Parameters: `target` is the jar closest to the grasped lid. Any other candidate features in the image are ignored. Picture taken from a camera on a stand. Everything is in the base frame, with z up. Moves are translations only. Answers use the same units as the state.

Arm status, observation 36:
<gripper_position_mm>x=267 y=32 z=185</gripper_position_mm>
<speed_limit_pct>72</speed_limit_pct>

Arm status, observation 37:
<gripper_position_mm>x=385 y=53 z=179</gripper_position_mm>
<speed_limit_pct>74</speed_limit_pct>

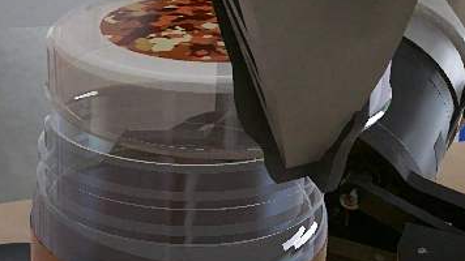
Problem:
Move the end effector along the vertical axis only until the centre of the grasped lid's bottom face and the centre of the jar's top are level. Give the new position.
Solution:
x=385 y=53 z=169

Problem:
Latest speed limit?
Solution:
74%

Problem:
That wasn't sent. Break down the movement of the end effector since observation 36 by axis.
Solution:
x=118 y=21 z=-6

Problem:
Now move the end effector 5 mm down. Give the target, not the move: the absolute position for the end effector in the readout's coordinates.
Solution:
x=385 y=53 z=174
